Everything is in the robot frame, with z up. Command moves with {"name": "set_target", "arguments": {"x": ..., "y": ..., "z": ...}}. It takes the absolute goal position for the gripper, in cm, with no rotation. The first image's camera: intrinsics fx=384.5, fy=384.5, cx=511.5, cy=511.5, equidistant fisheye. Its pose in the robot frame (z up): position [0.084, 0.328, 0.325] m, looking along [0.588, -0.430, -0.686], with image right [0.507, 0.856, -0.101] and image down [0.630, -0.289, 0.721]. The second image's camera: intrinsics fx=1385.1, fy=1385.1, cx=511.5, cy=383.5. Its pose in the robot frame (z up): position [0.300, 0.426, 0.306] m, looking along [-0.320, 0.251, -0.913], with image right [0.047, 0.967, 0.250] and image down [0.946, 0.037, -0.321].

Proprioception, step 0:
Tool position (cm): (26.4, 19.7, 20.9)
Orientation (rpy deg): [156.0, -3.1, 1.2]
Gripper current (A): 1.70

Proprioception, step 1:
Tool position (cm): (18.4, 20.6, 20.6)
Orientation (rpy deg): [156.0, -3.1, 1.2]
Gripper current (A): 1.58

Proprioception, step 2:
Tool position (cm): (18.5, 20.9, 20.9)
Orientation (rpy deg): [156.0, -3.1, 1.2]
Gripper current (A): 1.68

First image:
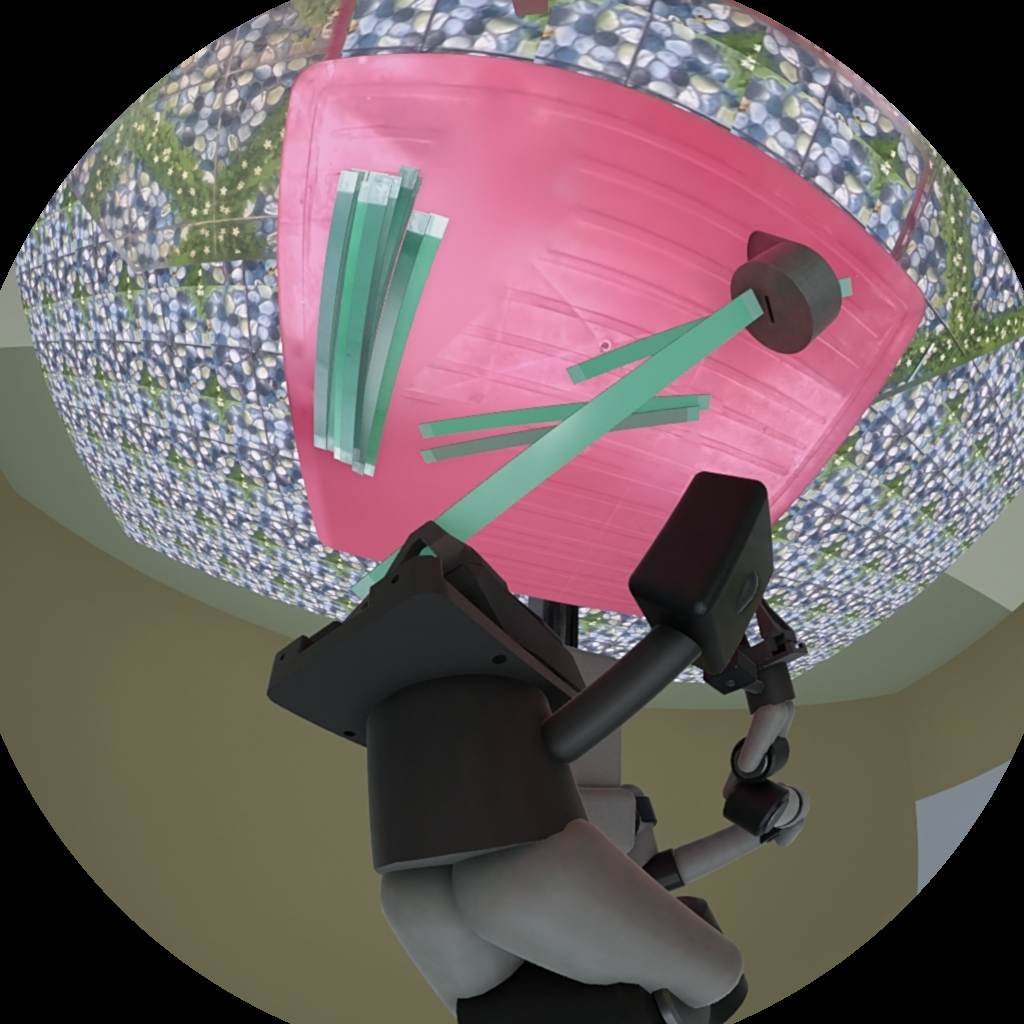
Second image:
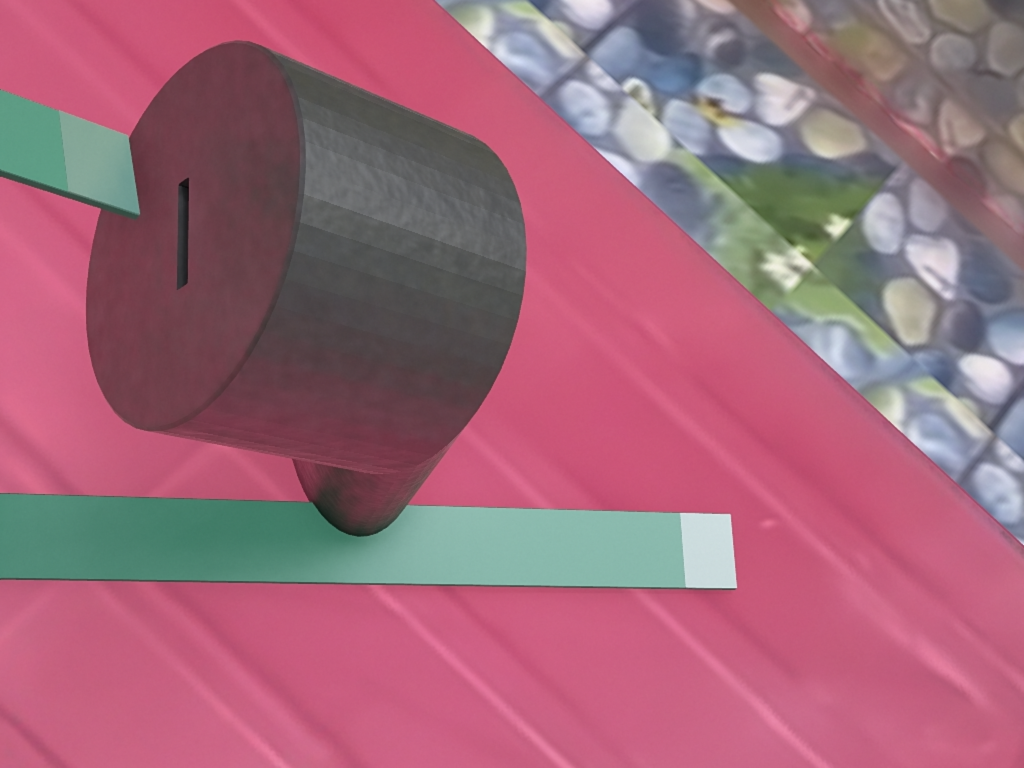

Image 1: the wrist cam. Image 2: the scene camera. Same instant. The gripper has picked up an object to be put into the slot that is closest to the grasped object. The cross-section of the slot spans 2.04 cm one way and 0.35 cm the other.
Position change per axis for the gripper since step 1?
(0.1, 0.3, 0.3)
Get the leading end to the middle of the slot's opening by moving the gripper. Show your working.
Now at (18.5, 20.9, 20.9)
Move by (0.9, 0.9, -0.2)
x: 18.5 + 0.9 = 19.4
y: 20.9 + 0.9 = 21.8
z: 20.9 - 0.2 = 20.7
=> {"name": "set_target", "arguments": {"x": 19.4, "y": 21.8, "z": 20.7}}
